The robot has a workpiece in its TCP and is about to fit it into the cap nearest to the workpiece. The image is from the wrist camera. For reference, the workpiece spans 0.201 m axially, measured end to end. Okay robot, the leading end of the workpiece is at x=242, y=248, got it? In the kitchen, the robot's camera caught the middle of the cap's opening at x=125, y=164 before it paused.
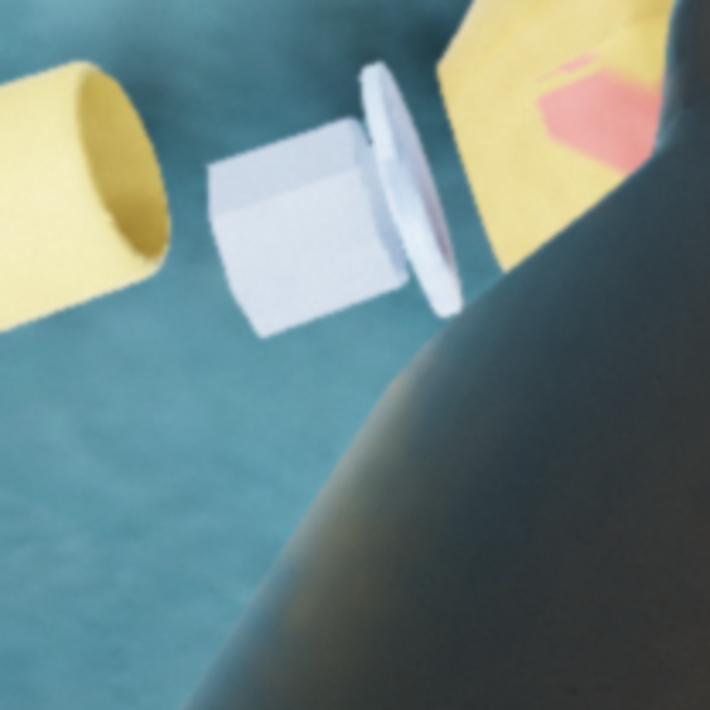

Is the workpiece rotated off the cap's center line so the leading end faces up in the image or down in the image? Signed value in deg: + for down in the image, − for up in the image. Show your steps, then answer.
Leading end at x=242, y=248
50 mm back along its center line: x=615, y=117
If it were straight, that would be at x=614, y=112
The difference has a component of 5.0 px down in the image
At about 7.4 px/mm, that's 5.0 / 7.4 = 0.7 mm
Its back end leans asin(0.7 / 50) = 1° that way, so its leading end points up in the image
Final answer: -1
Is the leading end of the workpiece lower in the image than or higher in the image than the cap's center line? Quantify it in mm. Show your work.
Leading end at x=242, y=248, cap at x=125, y=164
Gap along the axis ≈ 10.8 mm
Pushed straight in, it lands at x=155, y=279
Its miss has a component of 119.0 px down in the image
Scale that way ≈ 7.88 px/mm
Offset = 119.0 / 7.88 = 15.1 mm
Final answer: lower, 15.1 mm
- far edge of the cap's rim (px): x=155, y=158
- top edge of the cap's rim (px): x=94, y=70
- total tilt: 1°
